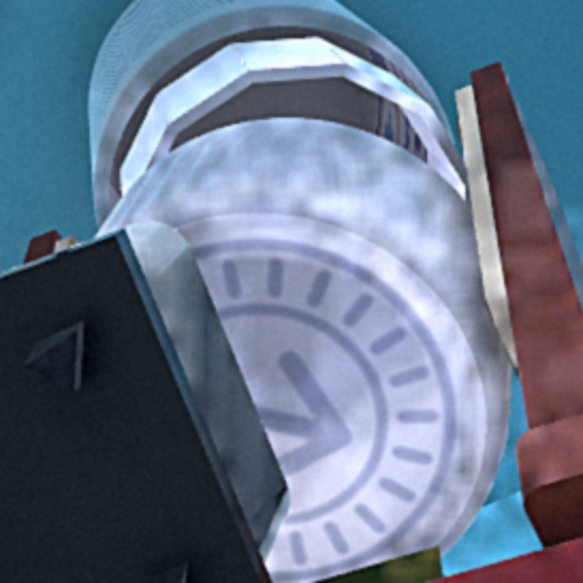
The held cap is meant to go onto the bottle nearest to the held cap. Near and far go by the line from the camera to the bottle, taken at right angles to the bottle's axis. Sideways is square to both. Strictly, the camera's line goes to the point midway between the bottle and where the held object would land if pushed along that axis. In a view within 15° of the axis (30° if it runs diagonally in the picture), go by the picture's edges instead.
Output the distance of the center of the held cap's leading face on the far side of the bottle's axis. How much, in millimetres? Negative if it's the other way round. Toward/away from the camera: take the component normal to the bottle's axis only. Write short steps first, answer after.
Leading end at (294, 323), bottle at (304, 243)
Gap along the axis ≈ 6.9 mm
Pushed straight on, it lands at (286, 304)
Its miss has a component of 47.7 px further from the camera
Scale that way ≈ 8.44 px/mm
Offset = 47.7 / 8.44 = 5.7 mm
So: +5.7
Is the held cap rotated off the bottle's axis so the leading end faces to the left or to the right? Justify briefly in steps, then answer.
Leading end at (294, 323)
20 mm back along its center line: (271, 401)
If it were straight, that would be at (322, 386)
The difference has a component of 52.7 px to the left
At about 10.25 px/mm, that's 52.7 / 10.25 = 5.1 mm
Its back end leans asin(5.1 / 20) = 15° that way, so its leading end points to the right
So: Right
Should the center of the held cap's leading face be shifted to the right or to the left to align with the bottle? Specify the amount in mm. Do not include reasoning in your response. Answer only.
Right, 4.8 mm
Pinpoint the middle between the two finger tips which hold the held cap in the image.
(295, 235)
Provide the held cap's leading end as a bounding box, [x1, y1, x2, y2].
[88, 116, 511, 511]
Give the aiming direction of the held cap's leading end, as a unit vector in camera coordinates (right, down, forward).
[0.16, -0.36, 0.92]
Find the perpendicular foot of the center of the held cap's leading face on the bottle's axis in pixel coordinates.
(313, 259)
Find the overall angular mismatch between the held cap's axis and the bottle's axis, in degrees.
15°
